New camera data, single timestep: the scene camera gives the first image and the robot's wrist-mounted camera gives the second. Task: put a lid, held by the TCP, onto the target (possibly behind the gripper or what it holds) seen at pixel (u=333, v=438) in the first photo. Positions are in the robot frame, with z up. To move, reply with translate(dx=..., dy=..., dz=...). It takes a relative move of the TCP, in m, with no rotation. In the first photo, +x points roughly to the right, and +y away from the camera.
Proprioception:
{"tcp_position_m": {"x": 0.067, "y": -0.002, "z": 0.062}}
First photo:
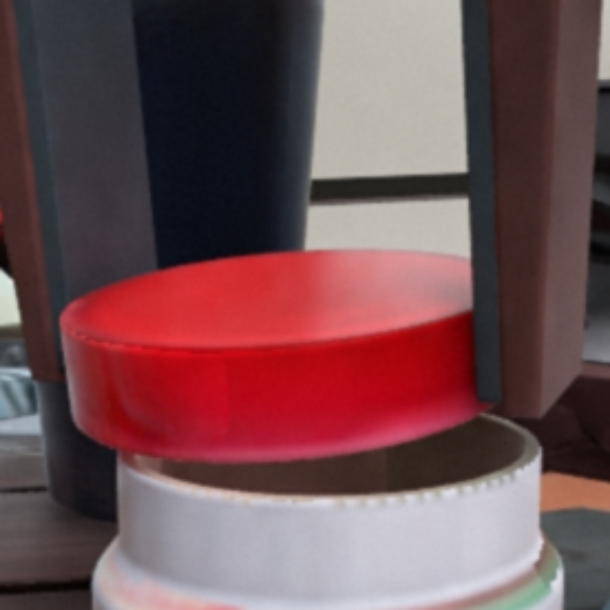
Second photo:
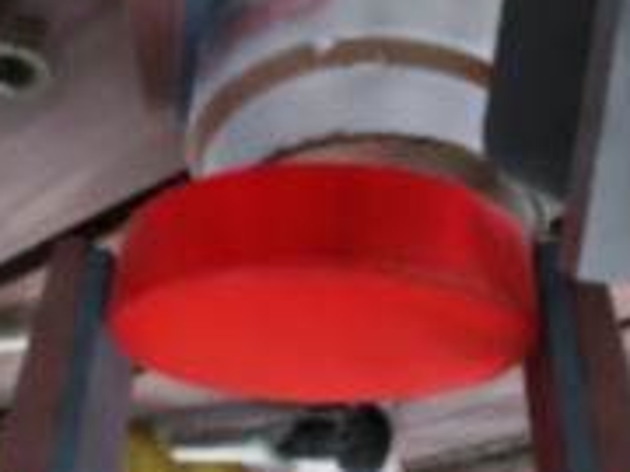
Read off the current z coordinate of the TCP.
0.062 m
